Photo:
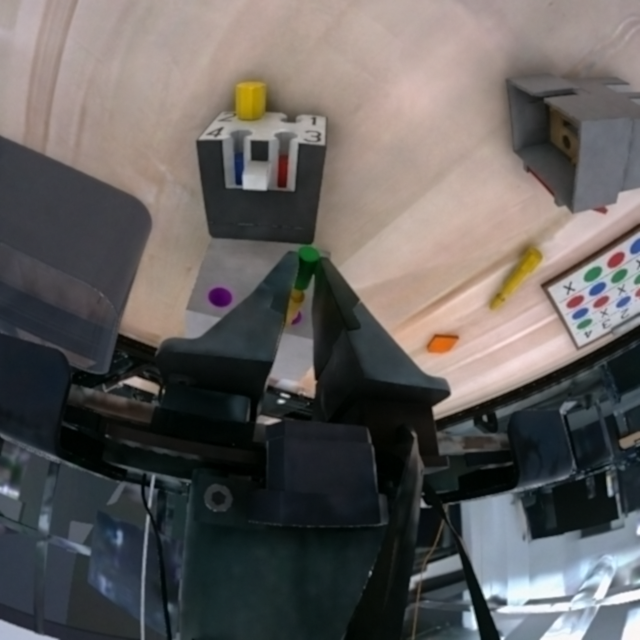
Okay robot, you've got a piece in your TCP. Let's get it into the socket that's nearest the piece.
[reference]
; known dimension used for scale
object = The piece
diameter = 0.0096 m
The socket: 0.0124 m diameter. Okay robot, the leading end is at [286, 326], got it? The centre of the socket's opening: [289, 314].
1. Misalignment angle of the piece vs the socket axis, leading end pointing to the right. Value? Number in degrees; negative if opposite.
6.5
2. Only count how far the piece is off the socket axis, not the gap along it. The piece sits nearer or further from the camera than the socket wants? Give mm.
Nearer, 9.2 mm.
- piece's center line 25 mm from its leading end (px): [294, 298]
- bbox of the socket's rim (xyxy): [279, 305, 300, 323]
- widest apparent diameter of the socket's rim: 22 px
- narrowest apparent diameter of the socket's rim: 17 px
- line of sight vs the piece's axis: 35.0°
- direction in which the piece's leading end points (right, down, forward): [-0.25, 0.56, 0.79]
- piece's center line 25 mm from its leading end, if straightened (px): [300, 299]
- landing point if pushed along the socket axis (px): [285, 326]
